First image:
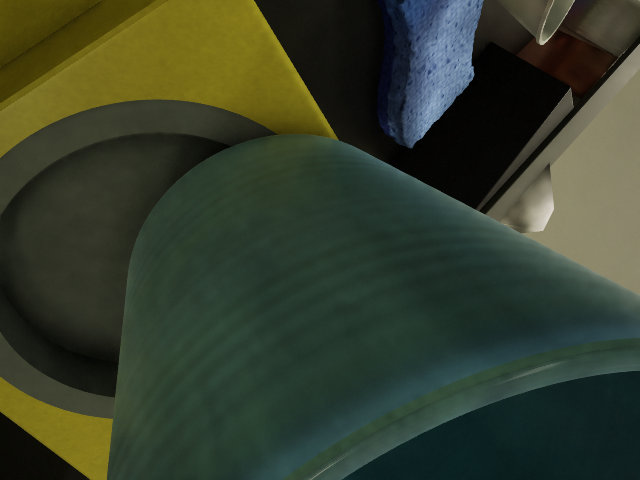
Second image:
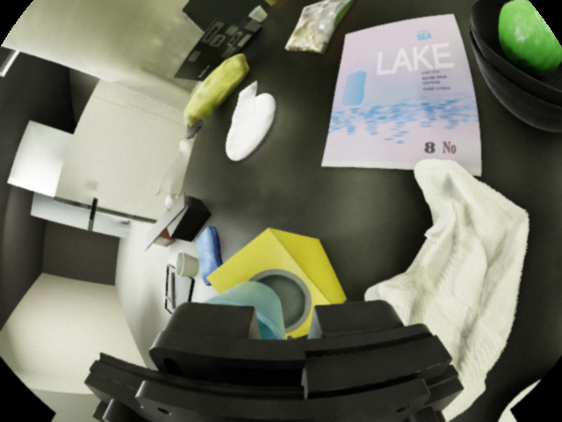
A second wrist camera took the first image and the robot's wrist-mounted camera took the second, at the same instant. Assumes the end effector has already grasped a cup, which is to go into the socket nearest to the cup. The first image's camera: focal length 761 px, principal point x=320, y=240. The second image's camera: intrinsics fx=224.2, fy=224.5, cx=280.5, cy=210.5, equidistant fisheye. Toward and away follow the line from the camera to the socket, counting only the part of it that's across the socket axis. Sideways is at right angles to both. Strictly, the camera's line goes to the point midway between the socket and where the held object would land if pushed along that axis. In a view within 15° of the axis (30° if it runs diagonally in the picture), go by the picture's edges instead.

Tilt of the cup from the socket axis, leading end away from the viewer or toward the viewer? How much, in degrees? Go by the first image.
5 degrees away

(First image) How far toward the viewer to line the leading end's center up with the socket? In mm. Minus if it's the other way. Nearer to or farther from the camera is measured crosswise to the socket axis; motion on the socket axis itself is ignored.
3

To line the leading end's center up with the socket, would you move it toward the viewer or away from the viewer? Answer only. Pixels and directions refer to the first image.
toward

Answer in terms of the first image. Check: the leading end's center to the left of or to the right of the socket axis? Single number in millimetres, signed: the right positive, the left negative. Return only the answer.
22

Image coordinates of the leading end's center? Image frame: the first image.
x=277, y=271

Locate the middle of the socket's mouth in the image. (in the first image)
x=157, y=279

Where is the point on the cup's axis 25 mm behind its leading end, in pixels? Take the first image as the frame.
x=319, y=346

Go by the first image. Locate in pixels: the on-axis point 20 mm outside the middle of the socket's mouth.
x=168, y=349

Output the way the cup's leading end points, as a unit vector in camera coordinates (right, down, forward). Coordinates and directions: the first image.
[-0.31, -0.44, 0.84]

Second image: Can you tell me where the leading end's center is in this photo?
x=253, y=306

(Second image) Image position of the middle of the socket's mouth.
x=275, y=303

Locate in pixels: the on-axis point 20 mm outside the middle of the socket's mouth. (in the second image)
x=274, y=310

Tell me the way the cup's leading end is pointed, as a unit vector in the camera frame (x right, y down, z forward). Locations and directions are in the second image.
[0.10, 0.00, 1.00]

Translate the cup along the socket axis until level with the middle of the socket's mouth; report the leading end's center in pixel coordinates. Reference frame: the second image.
x=254, y=305

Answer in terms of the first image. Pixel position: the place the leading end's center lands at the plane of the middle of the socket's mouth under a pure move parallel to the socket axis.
x=274, y=262
